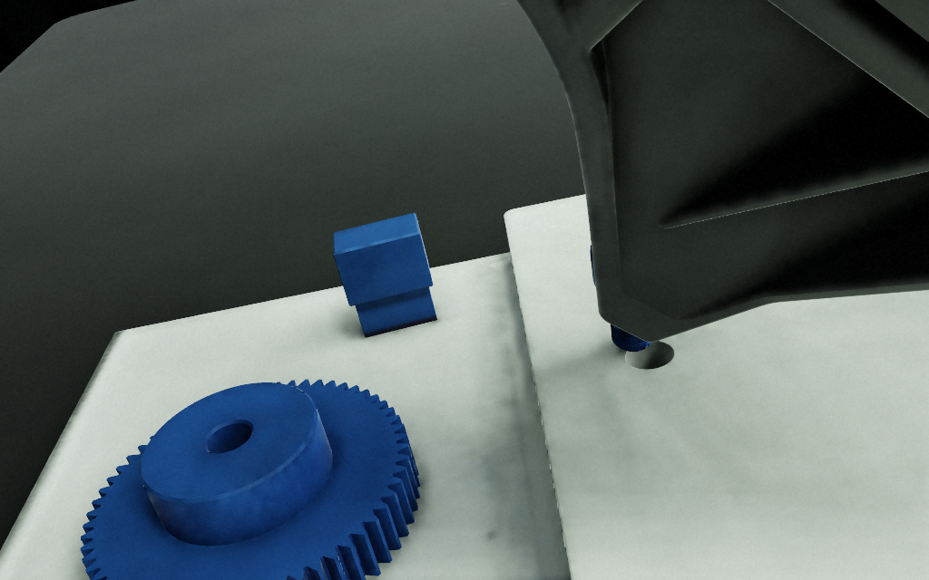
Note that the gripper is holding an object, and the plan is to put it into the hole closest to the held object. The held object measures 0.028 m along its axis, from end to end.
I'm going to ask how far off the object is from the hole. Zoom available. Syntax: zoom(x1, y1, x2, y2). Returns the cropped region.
zoom(560, 300, 710, 450)
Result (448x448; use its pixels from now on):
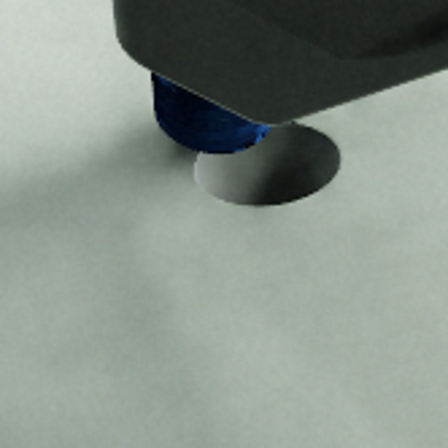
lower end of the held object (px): [216, 105]
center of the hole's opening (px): [266, 162]
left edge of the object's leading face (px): [153, 112]
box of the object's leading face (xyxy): [153, 53, 279, 159]
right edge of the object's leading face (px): [280, 99]
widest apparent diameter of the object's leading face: 126 px
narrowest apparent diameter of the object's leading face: 105 px
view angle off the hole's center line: 54.8°
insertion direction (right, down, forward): [0.20, 0.85, 0.49]
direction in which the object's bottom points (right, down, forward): [0.18, 0.56, 0.81]
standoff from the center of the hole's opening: 2.3 mm
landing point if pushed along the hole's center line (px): [220, 134]
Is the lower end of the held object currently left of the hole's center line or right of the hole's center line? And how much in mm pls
left, 2.7 mm
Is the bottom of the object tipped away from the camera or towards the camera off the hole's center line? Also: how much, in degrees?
away, 24.4°
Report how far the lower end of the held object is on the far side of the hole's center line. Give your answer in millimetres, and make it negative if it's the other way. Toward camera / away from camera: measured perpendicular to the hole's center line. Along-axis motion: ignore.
3.7
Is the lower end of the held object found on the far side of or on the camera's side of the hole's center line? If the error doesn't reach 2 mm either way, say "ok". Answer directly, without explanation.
far side
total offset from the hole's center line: 4.6 mm
